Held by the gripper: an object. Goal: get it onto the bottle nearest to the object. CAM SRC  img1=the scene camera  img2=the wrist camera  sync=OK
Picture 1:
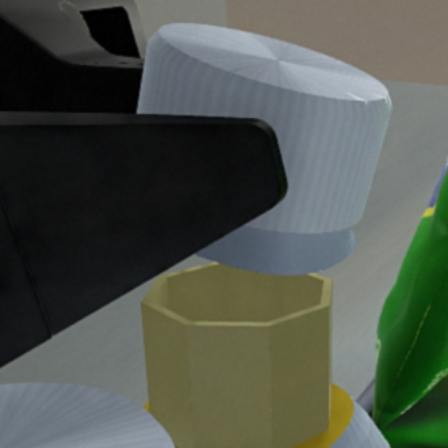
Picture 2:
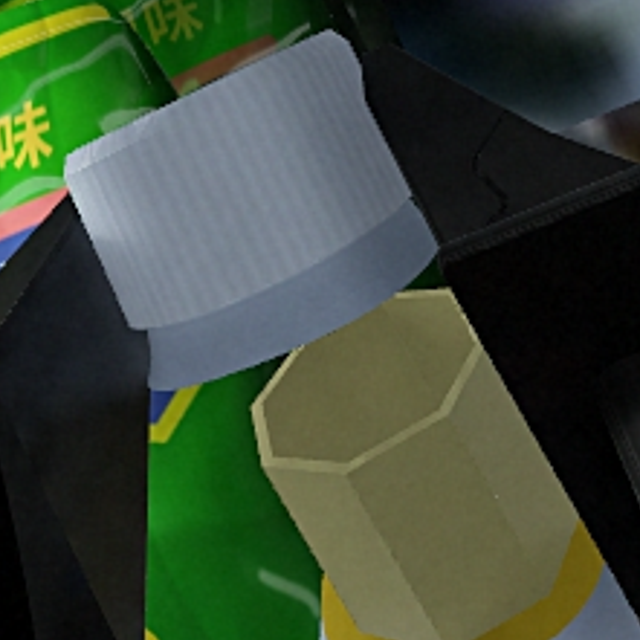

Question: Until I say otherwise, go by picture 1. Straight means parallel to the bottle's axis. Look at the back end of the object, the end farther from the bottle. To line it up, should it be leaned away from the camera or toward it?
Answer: Away
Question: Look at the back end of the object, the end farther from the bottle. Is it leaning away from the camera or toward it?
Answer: Toward it
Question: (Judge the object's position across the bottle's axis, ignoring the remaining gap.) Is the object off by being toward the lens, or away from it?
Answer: Away from the lens, 2.6 mm.
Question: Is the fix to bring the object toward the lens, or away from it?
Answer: Toward the lens, 2.6 mm.
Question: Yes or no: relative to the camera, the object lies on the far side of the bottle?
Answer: Yes
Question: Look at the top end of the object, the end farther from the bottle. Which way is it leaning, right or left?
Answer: Right
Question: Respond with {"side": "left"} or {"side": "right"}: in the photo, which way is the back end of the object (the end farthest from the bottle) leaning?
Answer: {"side": "right"}
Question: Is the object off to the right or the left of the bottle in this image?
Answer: The right
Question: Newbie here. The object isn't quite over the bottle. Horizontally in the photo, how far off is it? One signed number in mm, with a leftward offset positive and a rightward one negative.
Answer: -0.7 mm
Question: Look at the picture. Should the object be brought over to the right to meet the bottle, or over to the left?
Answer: left
